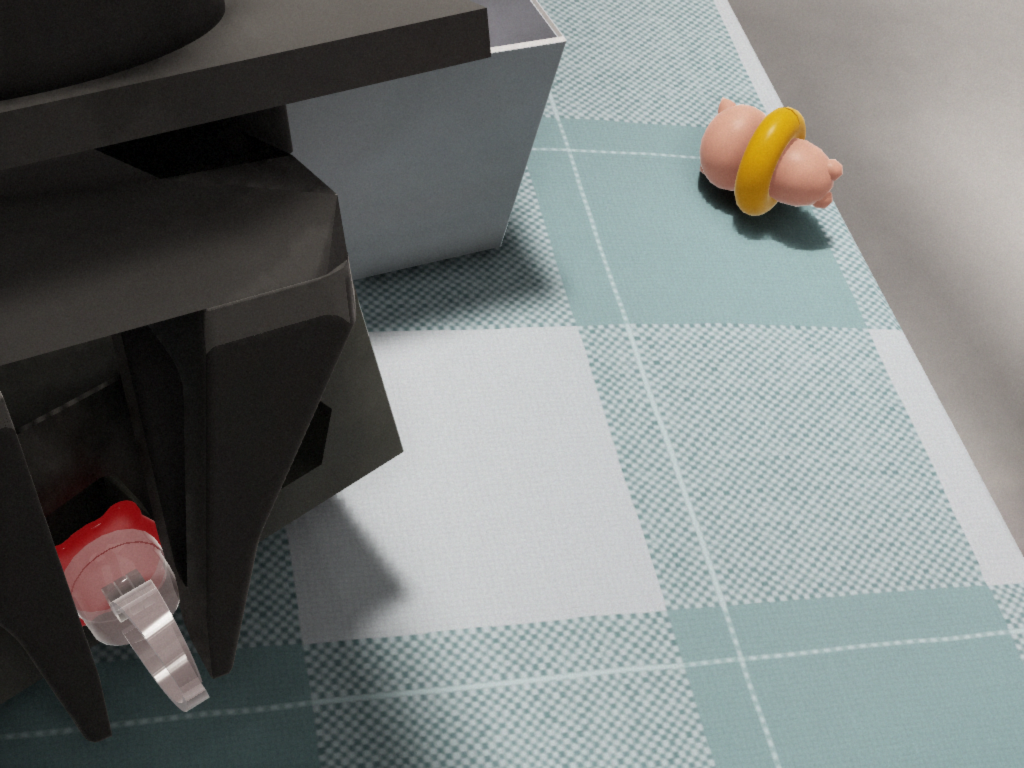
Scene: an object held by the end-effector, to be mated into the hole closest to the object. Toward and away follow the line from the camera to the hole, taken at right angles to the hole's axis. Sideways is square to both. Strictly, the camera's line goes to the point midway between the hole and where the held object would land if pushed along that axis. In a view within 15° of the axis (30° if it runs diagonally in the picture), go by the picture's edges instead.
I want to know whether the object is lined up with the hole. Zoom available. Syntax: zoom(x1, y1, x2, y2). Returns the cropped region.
zoom(0, 388, 380, 768)
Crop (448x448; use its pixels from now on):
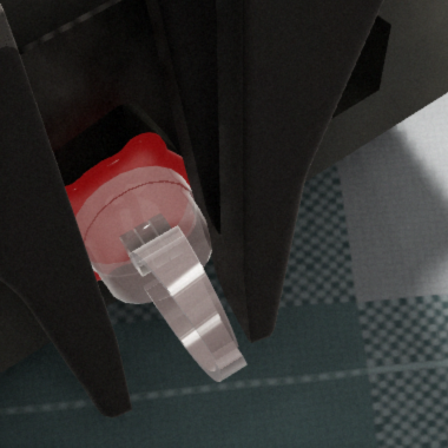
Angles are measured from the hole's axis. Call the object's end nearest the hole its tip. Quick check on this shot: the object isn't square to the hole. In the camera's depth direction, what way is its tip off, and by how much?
Toward the camera, 13°
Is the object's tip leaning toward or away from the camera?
It's leaning toward the camera.
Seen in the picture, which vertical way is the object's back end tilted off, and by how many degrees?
Down, 8°
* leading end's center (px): [119, 201]
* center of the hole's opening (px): [111, 190]
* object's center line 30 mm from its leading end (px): [220, 347]
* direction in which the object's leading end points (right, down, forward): [-0.59, -0.54, 0.59]
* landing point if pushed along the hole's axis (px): [109, 191]
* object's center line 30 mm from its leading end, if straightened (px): [220, 298]
